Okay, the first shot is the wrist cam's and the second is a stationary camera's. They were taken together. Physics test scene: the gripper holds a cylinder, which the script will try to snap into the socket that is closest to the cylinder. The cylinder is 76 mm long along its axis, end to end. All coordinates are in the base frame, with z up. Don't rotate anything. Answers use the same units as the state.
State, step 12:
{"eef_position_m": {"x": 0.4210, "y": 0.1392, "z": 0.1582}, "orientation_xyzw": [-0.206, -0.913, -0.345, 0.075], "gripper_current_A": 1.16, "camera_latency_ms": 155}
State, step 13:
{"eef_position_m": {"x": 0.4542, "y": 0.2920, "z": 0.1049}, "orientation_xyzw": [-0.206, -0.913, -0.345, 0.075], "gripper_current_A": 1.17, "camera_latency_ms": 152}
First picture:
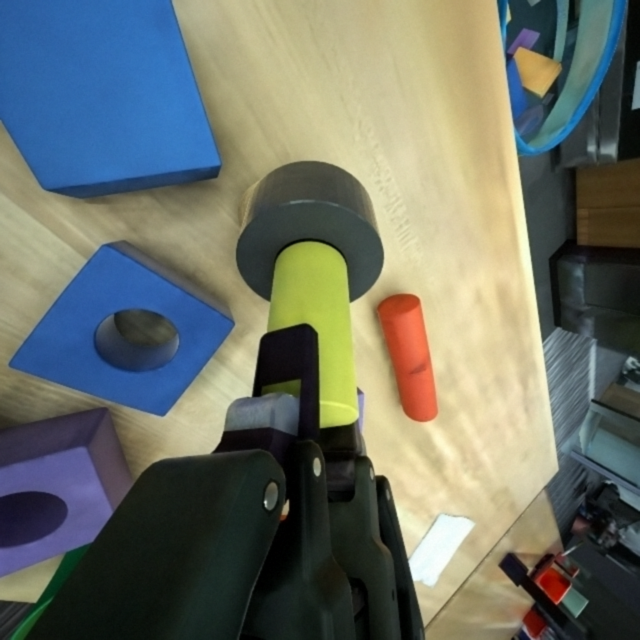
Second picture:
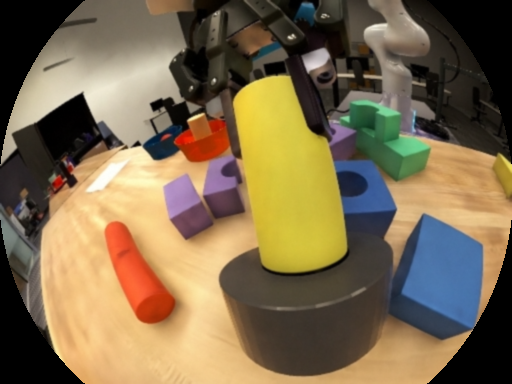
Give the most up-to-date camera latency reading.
152 ms
